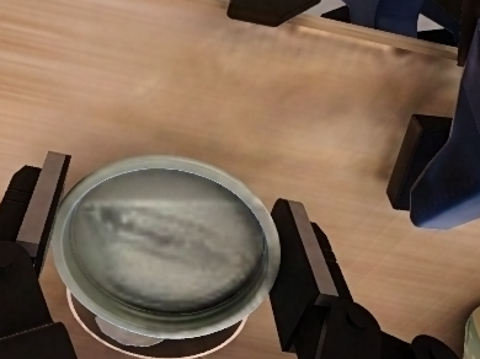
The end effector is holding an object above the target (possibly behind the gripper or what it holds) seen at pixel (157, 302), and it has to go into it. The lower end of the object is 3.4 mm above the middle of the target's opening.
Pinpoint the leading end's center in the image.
(166, 236)
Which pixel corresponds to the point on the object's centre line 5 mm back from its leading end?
(165, 248)
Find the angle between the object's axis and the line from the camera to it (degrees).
42
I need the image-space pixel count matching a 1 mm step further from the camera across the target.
2.0
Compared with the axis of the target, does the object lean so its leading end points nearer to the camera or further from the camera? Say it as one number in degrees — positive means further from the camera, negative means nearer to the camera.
4
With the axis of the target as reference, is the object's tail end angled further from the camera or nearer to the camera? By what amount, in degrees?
4° nearer
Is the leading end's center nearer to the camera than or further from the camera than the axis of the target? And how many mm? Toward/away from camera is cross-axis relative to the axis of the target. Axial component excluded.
34 mm nearer
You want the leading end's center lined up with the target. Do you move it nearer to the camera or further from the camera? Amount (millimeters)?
34 mm further
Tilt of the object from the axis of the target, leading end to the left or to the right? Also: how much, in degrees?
0°
